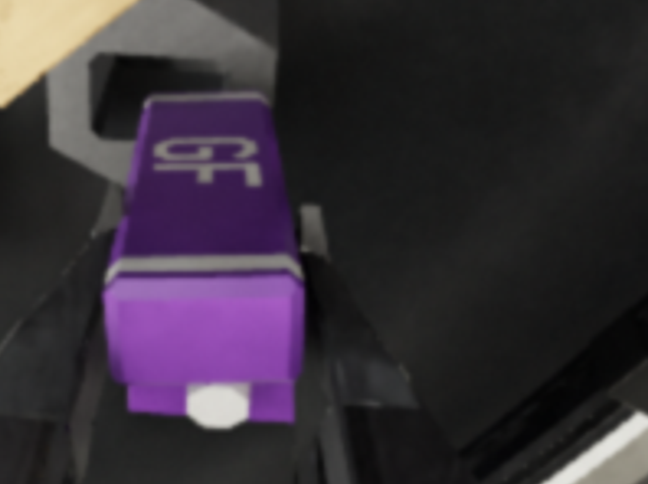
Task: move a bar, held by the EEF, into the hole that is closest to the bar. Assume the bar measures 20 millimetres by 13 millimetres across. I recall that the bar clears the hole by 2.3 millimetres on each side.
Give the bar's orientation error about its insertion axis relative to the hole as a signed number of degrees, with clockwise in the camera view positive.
-4.5°
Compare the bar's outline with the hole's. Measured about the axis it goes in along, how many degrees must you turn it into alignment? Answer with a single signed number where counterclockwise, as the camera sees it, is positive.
-4.5 degrees
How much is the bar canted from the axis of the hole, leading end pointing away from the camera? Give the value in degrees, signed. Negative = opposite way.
+11.8
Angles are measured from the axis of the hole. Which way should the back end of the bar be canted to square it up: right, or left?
It should be canted left.
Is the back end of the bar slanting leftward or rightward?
It slants rightward.
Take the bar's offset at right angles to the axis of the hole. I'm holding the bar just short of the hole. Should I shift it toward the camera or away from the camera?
I should shift it away from the camera.
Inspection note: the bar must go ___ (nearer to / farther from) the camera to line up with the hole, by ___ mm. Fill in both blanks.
Farther from, 2 mm
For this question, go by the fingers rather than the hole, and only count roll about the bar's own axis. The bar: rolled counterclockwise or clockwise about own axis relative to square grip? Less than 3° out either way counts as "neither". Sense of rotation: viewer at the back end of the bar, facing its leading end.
Counterclockwise
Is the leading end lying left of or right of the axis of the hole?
Right
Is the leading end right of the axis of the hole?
Yes
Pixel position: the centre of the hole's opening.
[158, 101]
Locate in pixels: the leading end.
[207, 125]
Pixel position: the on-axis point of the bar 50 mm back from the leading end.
[205, 273]
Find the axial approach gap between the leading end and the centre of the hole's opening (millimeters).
8 mm
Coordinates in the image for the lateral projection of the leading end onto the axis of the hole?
[152, 125]
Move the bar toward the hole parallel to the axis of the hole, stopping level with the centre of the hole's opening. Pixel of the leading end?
[210, 101]
